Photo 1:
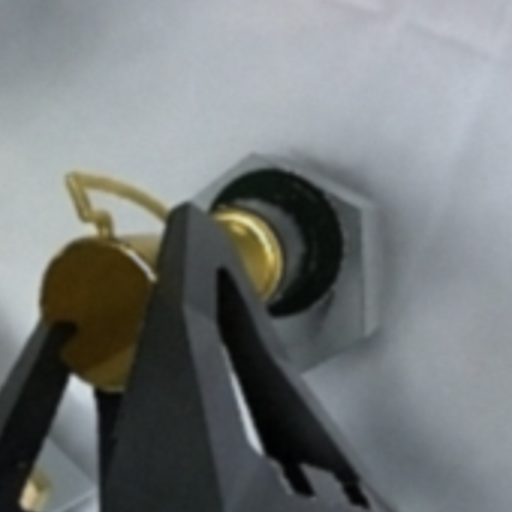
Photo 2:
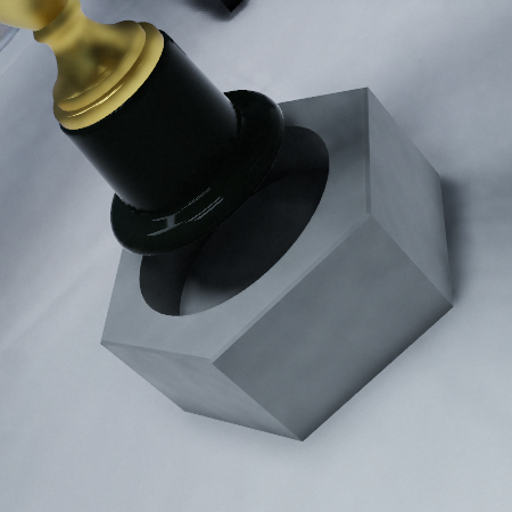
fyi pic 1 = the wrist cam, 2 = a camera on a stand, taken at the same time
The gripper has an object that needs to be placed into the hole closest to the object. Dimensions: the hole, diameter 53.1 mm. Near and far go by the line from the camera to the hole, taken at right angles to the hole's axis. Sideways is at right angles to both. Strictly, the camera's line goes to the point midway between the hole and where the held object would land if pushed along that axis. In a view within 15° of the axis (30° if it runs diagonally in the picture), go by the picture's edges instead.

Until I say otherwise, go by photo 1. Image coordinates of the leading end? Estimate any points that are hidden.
(271, 243)

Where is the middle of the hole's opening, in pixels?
(258, 275)

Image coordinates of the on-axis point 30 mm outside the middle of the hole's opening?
(219, 288)

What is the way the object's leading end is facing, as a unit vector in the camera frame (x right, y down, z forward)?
[0.51, -0.13, 0.85]

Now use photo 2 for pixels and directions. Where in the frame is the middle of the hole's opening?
(228, 217)

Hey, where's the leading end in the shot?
(195, 173)

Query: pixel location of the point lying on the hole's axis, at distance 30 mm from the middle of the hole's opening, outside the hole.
(139, 129)

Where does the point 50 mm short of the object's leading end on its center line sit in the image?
(53, 15)

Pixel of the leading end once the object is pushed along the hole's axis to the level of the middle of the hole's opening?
(214, 191)

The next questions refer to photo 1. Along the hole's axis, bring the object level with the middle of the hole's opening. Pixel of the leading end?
(279, 242)

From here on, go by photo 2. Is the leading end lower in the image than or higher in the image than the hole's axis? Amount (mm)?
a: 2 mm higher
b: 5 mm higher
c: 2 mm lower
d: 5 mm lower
a

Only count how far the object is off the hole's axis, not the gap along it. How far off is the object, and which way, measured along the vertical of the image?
2 mm toward the top

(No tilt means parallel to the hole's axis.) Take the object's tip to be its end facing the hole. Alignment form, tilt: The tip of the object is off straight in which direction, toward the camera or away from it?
The tip is off straight by 3° away from the camera.

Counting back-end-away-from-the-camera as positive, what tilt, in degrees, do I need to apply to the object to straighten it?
3 degrees

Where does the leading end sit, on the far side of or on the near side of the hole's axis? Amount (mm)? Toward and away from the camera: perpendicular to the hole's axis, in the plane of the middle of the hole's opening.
far side, 14 mm

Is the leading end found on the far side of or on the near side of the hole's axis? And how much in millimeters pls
far side, 14 mm

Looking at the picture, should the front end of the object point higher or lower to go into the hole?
higher

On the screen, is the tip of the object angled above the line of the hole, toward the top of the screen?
No

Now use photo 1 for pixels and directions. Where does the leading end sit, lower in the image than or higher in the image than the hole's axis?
higher

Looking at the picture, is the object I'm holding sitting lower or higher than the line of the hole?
higher

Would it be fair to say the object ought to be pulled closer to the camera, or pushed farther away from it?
pushed

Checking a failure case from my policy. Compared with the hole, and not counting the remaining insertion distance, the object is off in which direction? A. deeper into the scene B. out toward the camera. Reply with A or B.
B
